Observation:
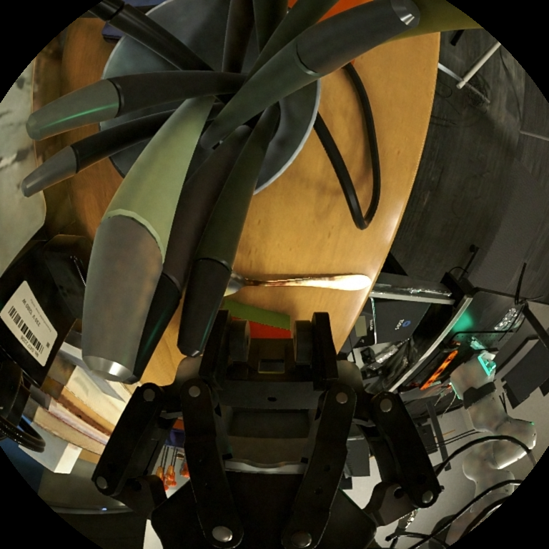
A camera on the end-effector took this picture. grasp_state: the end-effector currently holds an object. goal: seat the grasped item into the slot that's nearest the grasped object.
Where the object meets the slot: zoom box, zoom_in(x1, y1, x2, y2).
zoom_in(190, 290, 370, 470)
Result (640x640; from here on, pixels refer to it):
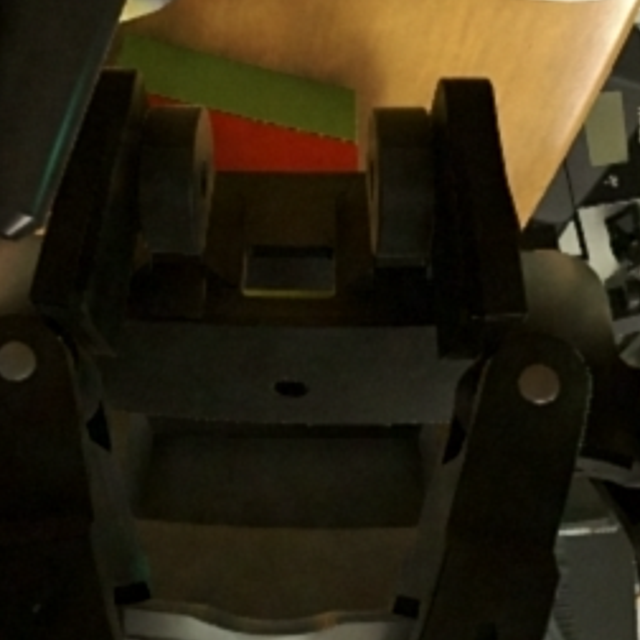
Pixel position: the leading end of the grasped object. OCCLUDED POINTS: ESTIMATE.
[292, 349]
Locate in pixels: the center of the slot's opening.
[282, 462]
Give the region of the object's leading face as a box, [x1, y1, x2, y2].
[75, 273, 509, 418]
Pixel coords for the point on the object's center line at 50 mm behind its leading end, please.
[287, 154]
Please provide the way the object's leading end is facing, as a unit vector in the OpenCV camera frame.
[0.01, 0.90, 0.45]
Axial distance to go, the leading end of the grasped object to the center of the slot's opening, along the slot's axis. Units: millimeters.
58.1 mm
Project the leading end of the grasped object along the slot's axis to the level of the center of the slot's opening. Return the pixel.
[295, 445]
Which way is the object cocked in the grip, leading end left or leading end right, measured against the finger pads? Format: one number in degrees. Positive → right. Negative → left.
2
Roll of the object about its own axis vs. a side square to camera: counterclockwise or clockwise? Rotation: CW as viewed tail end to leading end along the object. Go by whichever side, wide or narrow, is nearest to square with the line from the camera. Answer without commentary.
clockwise
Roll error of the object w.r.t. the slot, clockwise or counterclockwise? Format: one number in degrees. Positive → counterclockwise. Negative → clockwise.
0
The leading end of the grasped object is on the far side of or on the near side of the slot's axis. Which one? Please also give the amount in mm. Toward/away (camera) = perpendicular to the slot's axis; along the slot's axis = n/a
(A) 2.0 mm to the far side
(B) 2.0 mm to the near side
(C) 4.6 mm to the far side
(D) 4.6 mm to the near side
C
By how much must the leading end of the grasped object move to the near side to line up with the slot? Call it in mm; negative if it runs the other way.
4.6
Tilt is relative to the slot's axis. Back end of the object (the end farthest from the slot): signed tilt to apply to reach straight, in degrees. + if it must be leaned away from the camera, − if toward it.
-9°
